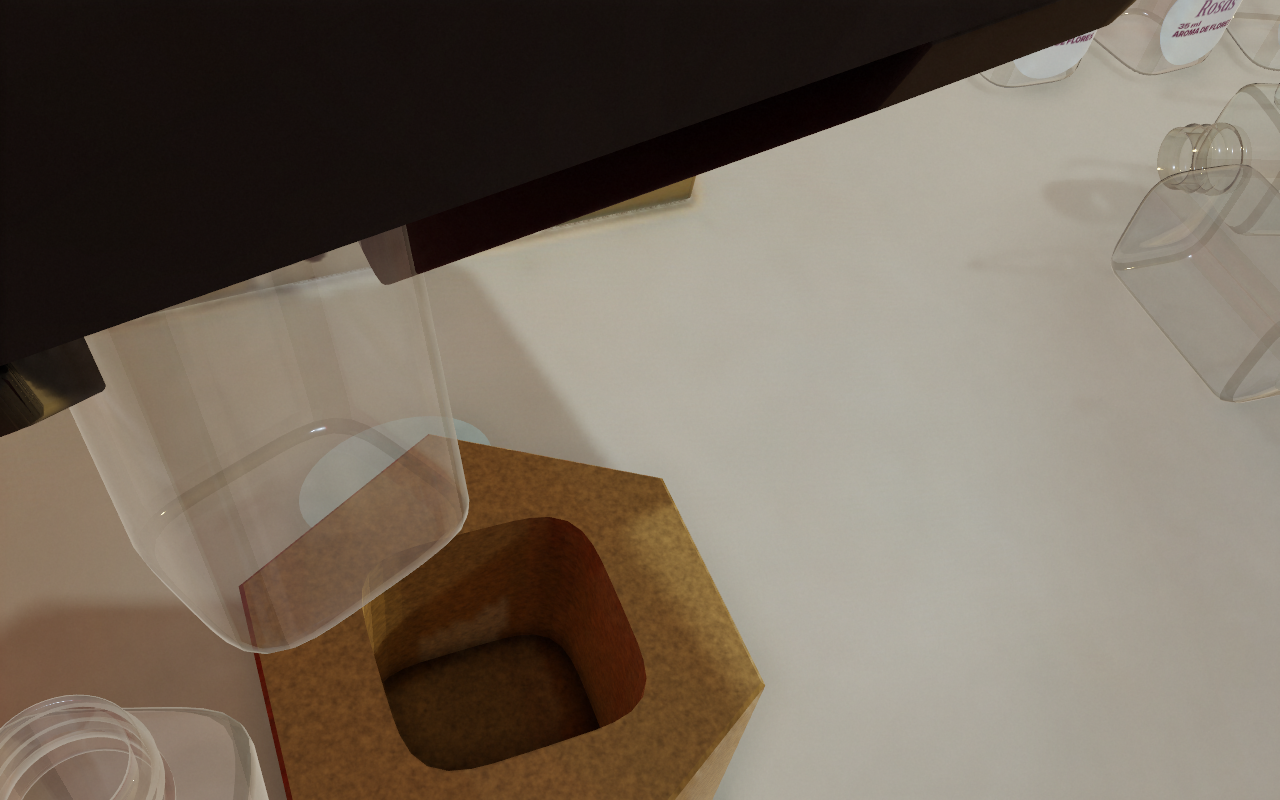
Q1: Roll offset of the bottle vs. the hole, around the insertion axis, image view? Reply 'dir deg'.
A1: ccw 23

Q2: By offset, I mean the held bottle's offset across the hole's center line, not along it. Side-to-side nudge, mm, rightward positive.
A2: 21.2 mm

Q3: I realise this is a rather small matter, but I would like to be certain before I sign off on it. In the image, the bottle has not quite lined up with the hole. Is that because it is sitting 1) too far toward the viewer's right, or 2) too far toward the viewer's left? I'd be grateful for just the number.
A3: 2

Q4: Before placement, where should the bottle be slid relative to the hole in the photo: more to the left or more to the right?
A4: It should be slid more to the right.

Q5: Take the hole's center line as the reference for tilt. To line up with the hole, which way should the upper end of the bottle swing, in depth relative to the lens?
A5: Toward the lens

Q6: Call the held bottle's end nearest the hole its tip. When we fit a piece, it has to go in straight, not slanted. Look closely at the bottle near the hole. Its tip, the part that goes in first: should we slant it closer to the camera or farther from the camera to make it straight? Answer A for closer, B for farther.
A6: B

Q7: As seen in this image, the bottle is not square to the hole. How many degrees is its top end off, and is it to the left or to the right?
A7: 9 degrees, to the left

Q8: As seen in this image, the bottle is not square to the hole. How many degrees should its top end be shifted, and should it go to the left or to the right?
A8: 9 degrees, to the right

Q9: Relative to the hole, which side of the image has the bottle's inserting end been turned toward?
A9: Right
